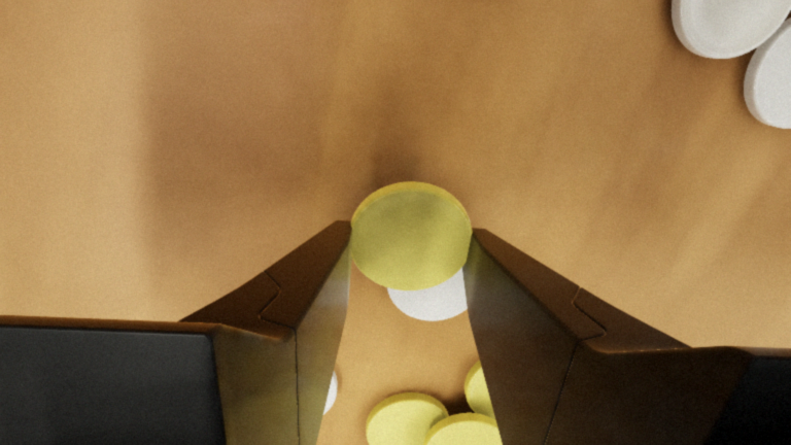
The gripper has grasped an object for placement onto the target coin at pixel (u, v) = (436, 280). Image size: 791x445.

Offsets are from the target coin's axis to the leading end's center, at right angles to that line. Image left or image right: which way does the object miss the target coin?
Image left

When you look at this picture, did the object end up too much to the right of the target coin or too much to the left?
left

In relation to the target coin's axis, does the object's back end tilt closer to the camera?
no

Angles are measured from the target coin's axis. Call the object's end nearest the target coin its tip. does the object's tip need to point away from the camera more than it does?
yes

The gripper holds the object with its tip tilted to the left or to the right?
The tip is tilted to the right.

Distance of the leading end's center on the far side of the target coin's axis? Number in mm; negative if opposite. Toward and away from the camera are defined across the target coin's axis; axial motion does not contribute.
-23.0

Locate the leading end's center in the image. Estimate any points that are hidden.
(410, 234)

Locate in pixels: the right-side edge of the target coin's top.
(485, 266)

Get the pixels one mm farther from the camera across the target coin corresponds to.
3.0

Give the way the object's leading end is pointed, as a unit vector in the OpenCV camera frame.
[-0.01, -0.53, 0.85]

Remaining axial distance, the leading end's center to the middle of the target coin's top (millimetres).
14.3 mm

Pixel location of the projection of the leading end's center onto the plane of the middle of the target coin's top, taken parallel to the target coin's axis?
(404, 211)

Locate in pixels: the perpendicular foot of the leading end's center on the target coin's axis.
(445, 309)

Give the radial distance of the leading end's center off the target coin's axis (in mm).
23.2 mm
